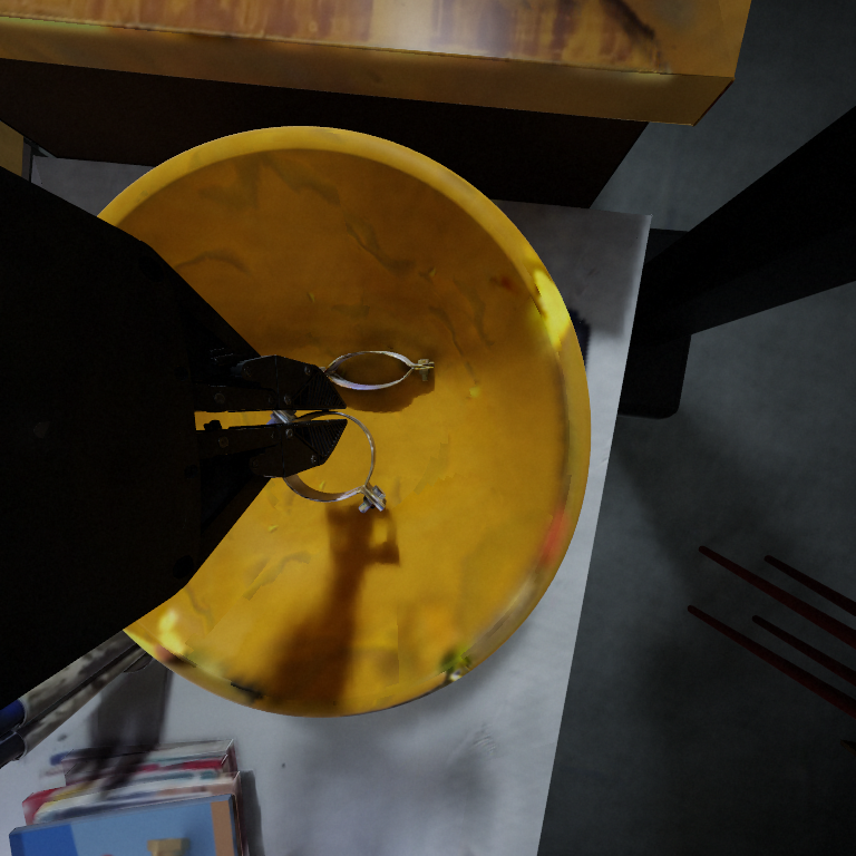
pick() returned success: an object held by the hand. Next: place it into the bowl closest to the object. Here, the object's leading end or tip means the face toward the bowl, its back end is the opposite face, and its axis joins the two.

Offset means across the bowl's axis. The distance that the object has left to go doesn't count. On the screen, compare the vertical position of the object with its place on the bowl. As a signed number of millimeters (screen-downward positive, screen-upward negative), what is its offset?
+18.0 mm
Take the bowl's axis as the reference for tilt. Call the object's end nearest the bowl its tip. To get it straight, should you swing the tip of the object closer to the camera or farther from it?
closer
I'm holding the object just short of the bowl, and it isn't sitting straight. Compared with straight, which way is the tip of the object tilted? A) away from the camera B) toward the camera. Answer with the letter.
A
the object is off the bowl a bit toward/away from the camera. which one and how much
toward, 17.1 mm
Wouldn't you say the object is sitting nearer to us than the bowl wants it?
Yes
